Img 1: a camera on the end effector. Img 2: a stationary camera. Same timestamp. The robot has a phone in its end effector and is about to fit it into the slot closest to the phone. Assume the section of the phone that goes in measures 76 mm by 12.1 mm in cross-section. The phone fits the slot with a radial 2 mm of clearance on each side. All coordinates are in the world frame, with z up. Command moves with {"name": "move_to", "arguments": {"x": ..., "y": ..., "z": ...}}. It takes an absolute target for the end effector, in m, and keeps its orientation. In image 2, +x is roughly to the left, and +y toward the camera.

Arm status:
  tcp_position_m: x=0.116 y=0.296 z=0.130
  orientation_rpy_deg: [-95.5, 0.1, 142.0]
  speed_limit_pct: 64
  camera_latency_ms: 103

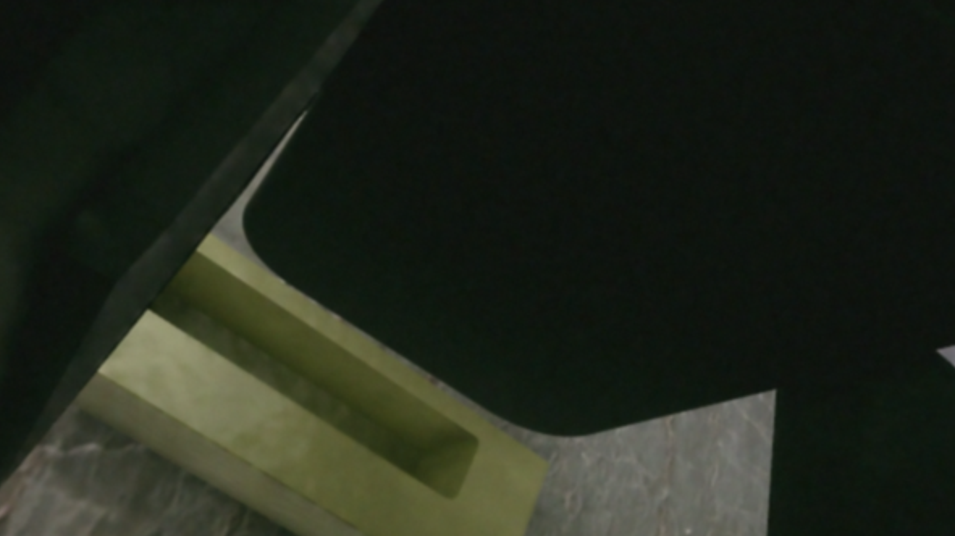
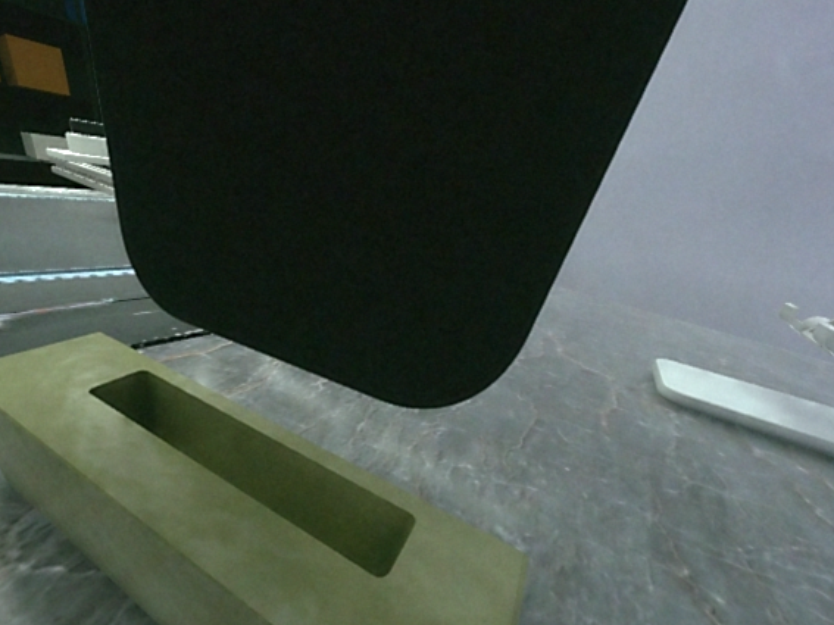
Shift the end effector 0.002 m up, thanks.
{"name": "move_to", "arguments": {"x": 0.116, "y": 0.296, "z": 0.132}}

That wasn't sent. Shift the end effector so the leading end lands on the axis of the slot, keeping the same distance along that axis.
{"name": "move_to", "arguments": {"x": 0.126, "y": 0.300, "z": 0.130}}
